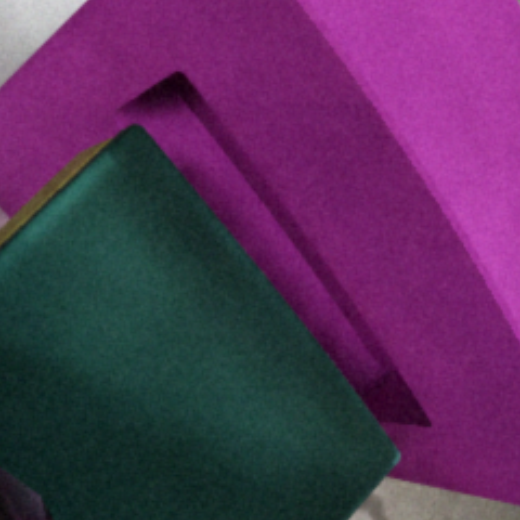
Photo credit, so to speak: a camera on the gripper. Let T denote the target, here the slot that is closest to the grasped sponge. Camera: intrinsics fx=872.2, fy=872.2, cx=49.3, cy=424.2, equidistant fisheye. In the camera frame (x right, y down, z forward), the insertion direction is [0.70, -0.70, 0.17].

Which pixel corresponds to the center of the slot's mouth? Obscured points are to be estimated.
(276, 267)
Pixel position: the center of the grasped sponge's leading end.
(250, 296)
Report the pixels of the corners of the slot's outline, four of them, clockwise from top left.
(107, 113), (180, 68), (437, 429), (340, 416)
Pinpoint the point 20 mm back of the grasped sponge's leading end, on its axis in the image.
(166, 385)
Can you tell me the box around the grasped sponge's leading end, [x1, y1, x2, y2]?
[84, 118, 411, 454]
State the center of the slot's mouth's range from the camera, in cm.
14.1 cm
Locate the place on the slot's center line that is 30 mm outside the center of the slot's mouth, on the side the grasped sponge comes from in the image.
(152, 396)
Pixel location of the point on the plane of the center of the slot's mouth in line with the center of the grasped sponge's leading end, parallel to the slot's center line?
(274, 270)
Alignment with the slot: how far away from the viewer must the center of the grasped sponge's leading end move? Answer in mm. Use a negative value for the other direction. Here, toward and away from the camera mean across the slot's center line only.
-1.5
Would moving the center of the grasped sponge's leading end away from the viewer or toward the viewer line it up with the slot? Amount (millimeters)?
1.5 mm toward
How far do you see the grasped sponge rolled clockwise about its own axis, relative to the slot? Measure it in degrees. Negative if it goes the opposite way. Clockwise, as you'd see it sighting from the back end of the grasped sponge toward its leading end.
1
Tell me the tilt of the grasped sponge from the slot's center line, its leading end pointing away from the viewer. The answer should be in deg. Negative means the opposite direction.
-6
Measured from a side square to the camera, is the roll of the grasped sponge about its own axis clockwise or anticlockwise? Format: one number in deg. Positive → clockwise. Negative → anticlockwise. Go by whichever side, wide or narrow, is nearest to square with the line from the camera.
21
